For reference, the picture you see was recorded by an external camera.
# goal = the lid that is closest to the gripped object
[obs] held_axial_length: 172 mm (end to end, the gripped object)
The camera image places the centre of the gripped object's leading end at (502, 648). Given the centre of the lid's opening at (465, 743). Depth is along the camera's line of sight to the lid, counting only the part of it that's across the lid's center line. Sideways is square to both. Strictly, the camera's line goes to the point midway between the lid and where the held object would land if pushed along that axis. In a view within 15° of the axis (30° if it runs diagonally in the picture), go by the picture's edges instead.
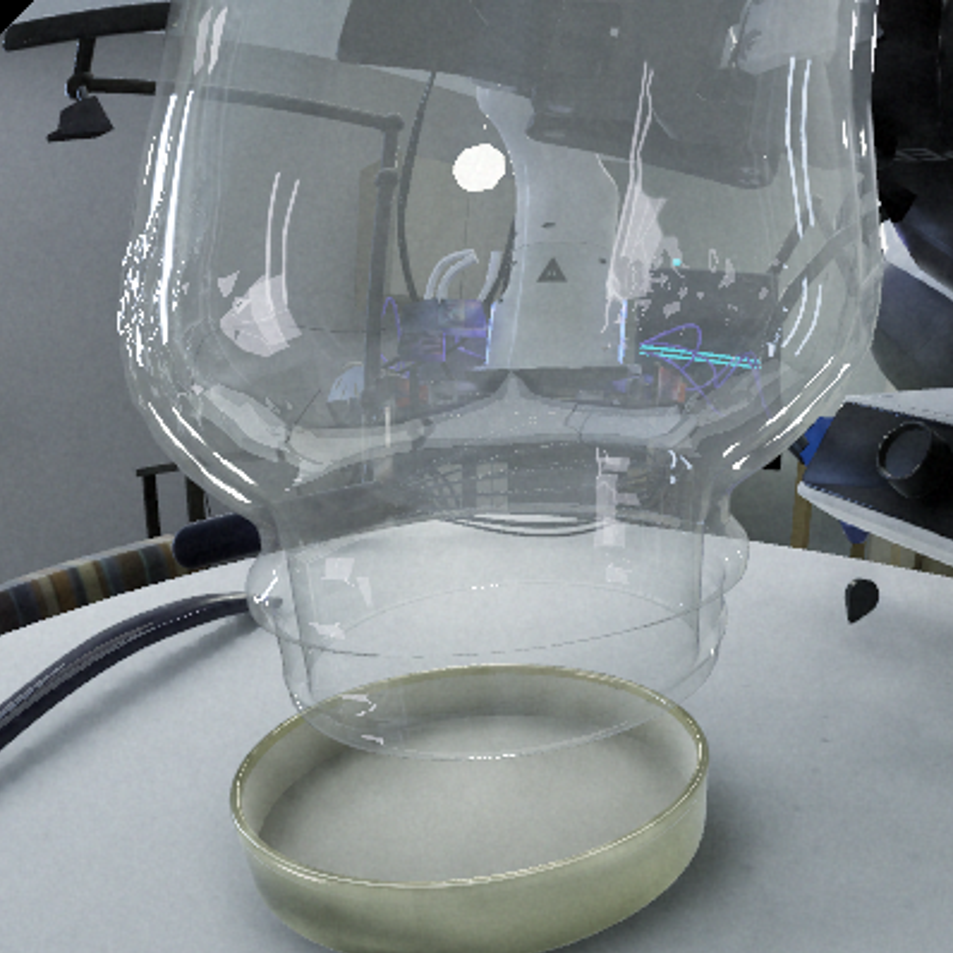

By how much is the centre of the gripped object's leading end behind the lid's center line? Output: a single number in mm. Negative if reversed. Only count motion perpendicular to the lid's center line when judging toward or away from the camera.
4.6
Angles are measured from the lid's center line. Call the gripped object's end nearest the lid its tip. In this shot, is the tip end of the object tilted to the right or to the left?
It's tilted to the right.
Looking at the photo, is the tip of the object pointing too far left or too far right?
It's pointing too far right.
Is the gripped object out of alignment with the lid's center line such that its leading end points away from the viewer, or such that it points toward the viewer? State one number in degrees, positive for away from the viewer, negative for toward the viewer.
6
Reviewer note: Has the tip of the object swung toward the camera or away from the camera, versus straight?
The tip has swung 6° away from the camera.
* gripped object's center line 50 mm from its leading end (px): (496, 264)
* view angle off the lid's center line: 66°
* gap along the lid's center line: 11.3 mm
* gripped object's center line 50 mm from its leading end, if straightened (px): (506, 270)
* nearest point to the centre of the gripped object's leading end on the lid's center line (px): (458, 662)
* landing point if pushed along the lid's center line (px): (507, 725)
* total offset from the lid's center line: 7.6 mm
